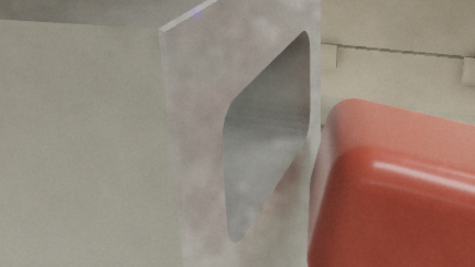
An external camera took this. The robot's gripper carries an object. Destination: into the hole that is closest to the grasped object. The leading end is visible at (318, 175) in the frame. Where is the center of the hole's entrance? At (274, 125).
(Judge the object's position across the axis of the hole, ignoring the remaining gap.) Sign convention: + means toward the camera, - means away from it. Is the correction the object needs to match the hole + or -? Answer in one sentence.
The correction is +.

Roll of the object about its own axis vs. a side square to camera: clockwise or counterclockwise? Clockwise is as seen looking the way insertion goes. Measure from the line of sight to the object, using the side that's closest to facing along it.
counterclockwise

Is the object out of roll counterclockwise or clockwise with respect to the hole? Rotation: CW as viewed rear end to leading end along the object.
clockwise

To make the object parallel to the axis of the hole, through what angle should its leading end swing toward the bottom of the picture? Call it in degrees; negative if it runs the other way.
5.7

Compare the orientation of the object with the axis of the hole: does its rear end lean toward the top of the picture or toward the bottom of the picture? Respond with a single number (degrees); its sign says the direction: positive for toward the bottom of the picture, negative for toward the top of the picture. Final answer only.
5.7

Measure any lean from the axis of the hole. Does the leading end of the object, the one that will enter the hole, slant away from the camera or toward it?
toward

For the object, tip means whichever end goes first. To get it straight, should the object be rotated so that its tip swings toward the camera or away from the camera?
Away from the camera

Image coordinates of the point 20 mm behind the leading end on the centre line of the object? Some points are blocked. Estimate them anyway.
(396, 195)

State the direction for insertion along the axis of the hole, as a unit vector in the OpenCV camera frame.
[-0.89, -0.11, 0.43]

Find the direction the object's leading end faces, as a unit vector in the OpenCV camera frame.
[-0.96, -0.23, 0.15]

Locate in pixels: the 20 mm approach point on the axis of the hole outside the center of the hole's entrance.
(352, 135)

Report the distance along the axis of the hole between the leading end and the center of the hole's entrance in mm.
12 mm

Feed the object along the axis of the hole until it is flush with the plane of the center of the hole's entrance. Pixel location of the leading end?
(273, 168)

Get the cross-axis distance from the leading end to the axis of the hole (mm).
12 mm
